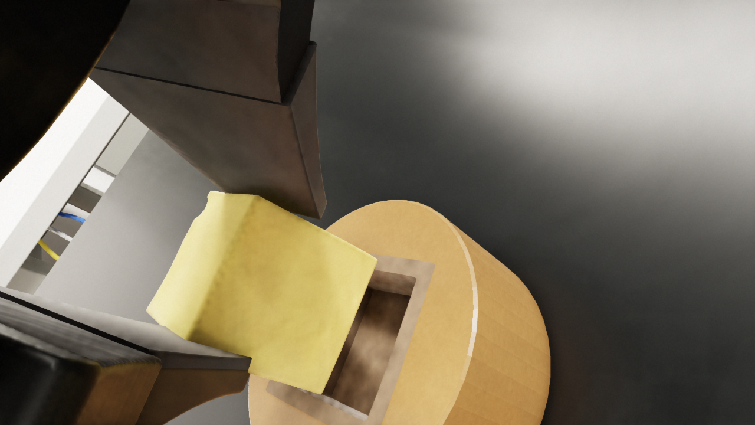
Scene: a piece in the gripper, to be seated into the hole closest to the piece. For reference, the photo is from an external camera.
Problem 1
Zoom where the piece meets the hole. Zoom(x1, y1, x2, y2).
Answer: zoom(120, 35, 510, 425)
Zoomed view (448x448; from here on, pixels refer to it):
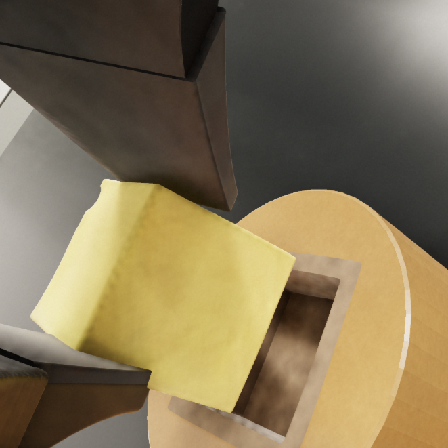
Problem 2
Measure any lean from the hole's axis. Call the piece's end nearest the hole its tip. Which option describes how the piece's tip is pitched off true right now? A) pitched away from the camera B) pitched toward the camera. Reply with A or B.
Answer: B
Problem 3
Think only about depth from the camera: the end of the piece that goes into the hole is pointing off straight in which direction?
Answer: Toward the camera
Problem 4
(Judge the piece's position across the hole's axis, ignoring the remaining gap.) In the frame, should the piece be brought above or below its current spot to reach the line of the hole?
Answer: Below
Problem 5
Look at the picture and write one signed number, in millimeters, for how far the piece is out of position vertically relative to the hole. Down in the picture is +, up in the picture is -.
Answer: -2 mm
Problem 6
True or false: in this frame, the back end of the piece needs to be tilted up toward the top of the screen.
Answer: True
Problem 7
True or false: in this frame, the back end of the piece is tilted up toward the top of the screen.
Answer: False
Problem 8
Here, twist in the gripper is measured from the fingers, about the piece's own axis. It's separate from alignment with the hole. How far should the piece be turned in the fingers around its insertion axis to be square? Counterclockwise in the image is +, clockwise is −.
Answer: 6°
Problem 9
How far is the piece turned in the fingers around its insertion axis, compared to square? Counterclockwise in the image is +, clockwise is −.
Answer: -6°
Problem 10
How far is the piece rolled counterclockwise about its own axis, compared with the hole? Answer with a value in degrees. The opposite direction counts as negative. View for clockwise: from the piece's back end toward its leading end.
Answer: -5
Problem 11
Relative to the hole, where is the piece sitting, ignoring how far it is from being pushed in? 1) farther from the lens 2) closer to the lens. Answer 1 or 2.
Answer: 1
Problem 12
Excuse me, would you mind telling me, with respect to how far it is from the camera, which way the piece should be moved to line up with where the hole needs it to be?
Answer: Nearer the camera
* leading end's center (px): [226, 316]
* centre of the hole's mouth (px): [258, 340]
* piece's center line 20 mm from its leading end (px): [150, 283]
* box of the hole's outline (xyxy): [183, 261, 343, 445]
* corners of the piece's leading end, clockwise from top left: [221, 239], [300, 256], [233, 416], [164, 367]
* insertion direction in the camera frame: [0.65, 0.46, 0.61]
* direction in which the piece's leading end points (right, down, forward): [0.72, 0.44, 0.53]
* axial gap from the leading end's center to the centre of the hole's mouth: 11 mm
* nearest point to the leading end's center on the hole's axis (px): [226, 325]
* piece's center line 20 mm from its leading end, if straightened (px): [156, 282]
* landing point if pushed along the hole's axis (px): [258, 331]
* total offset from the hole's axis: 2 mm
